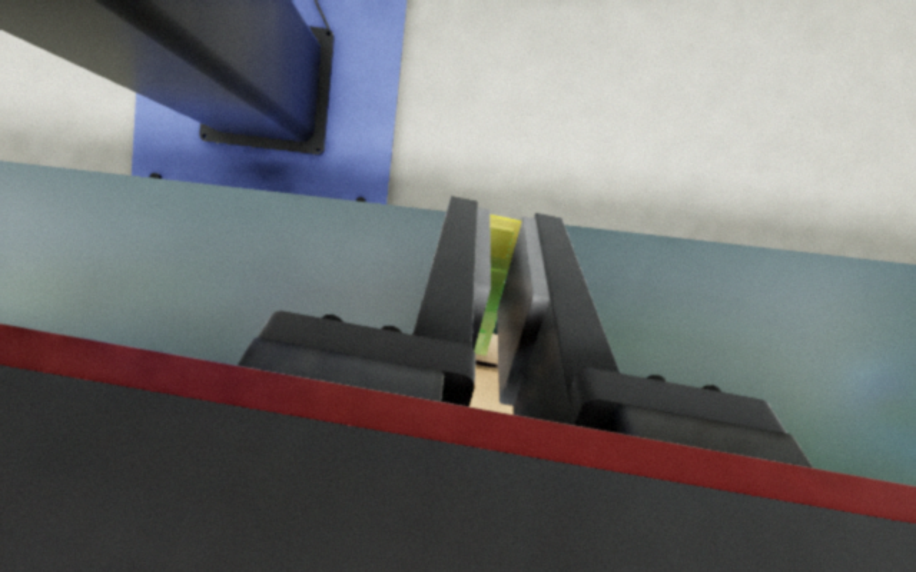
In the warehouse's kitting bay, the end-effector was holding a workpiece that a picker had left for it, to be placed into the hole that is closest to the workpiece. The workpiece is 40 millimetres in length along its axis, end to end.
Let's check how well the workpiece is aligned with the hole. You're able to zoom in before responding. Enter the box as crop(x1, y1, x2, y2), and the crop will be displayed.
crop(380, 250, 540, 410)
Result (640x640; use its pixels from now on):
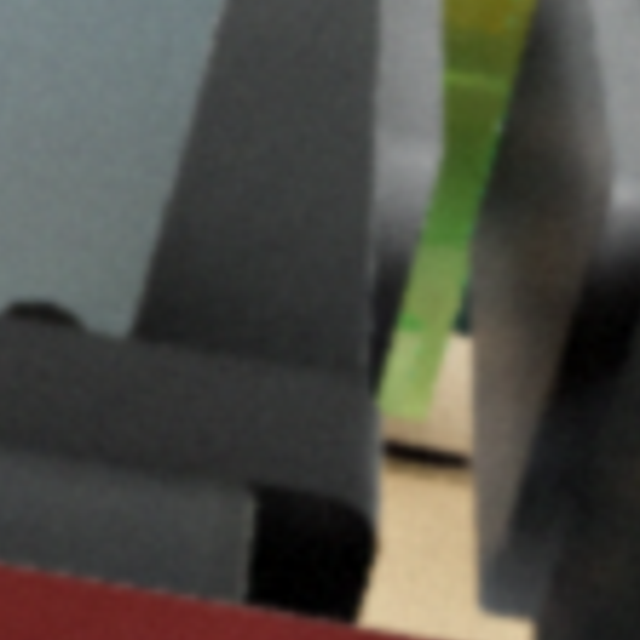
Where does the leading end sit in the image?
(361,412)
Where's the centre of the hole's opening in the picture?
(396,450)
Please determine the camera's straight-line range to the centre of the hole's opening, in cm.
14.4 cm
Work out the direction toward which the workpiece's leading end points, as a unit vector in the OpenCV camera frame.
[-0.19, 0.84, 0.51]
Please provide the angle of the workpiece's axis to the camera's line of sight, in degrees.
53°
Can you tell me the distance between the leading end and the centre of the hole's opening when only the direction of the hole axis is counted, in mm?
1 mm
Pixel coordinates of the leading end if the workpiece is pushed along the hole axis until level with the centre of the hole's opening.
(357,434)
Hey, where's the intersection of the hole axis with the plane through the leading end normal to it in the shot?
(401,429)
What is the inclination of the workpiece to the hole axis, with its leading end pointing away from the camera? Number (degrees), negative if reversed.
25
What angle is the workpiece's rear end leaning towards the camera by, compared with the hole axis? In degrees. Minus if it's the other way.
25
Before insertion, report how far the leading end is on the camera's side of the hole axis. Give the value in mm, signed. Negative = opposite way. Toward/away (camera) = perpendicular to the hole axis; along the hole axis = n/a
-2
